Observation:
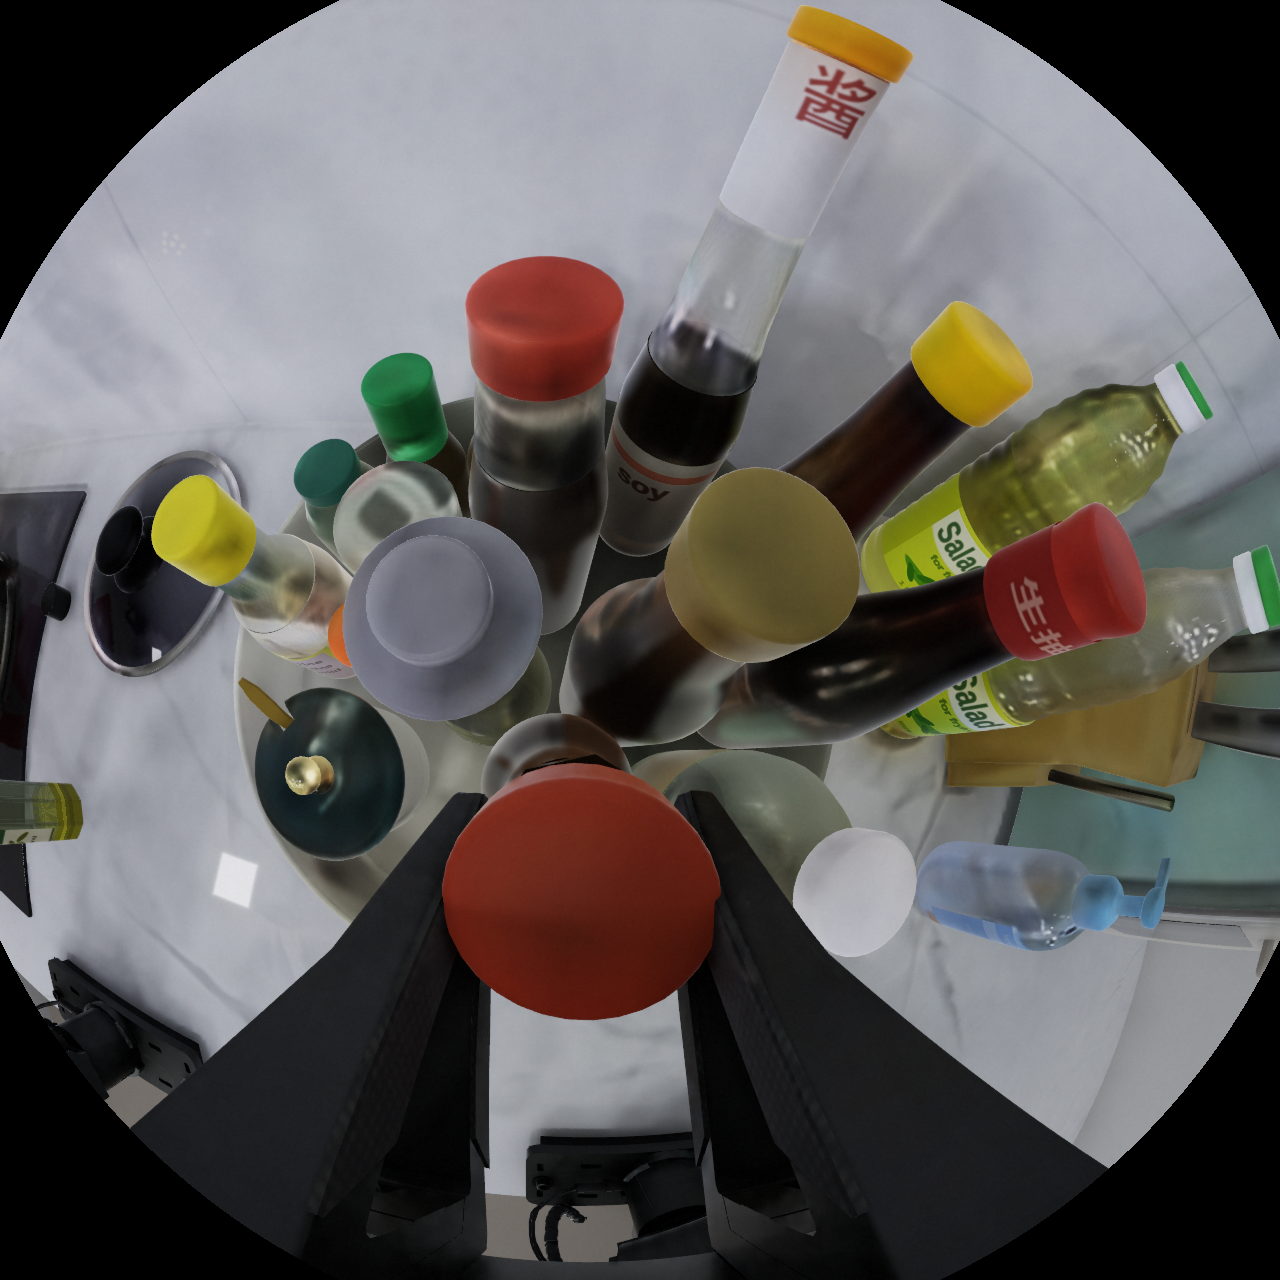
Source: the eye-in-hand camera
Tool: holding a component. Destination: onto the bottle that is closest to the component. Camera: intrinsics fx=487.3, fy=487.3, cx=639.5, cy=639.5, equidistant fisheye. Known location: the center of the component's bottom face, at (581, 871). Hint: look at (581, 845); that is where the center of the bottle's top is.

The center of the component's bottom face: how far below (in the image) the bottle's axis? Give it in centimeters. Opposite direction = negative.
0.3
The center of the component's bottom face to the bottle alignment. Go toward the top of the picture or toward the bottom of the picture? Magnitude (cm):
up, 0.3 cm
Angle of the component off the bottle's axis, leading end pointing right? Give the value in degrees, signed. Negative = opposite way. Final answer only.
3.7
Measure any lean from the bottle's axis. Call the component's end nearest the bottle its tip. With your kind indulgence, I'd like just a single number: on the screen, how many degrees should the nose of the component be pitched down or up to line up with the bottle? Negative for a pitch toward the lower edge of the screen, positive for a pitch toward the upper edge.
-7.0°
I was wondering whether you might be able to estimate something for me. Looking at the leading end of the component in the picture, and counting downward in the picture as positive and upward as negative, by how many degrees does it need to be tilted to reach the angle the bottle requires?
+7.0°
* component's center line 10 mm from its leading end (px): (582, 902)
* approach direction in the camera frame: [-0.19, 0.23, 0.95]
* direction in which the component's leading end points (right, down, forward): [-0.13, 0.11, 0.99]
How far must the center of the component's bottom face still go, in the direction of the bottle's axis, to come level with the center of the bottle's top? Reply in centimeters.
Hard to tell from nearly end-on: about 0 to 0.9 cm. A look from the side would help.
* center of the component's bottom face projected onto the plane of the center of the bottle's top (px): (580, 868)
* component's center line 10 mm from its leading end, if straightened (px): (588, 892)
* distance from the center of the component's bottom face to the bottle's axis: 0.3 cm
